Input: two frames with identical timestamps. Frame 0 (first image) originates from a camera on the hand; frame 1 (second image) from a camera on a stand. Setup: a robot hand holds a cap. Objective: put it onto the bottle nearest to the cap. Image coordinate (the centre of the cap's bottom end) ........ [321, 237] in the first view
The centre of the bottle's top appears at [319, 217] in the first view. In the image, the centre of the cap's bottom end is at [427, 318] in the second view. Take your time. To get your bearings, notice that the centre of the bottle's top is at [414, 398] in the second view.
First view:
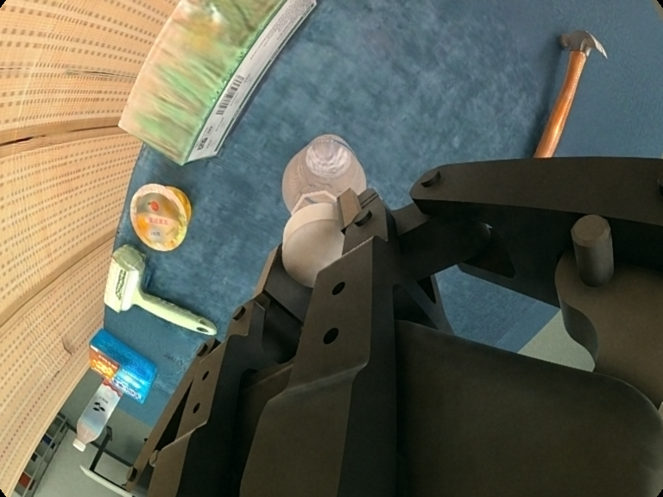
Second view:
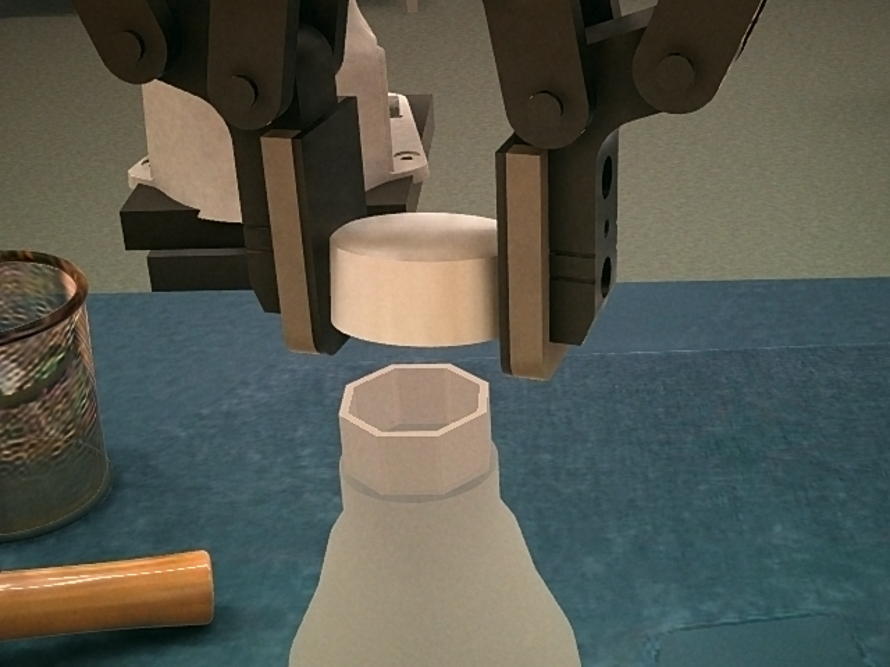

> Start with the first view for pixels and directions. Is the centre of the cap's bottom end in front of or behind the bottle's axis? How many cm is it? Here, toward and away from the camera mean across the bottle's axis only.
Behind, 0.4 cm
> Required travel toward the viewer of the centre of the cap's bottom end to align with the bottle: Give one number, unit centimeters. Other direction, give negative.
0.4
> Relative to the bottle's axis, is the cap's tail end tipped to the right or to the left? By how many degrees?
Right, 8 degrees
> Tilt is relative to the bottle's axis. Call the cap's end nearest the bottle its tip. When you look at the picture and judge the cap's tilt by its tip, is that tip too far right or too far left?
The tip is too far left.
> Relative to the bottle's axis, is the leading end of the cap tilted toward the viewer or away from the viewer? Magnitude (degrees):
Toward, 7 degrees
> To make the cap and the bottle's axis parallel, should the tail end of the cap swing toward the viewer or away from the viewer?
Toward
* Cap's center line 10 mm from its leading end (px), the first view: [323, 252]
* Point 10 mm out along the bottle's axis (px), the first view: [318, 226]
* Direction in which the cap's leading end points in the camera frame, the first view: [-0.11, -0.55, 0.83]
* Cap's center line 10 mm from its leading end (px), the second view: [427, 256]
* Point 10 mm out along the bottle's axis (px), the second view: [410, 343]
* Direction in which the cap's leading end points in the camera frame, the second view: [-0.01, 0.96, 0.29]
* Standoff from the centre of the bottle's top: 1.3 cm
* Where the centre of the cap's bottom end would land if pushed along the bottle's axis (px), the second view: [432, 387]
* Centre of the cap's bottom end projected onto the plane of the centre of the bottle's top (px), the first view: [322, 226]
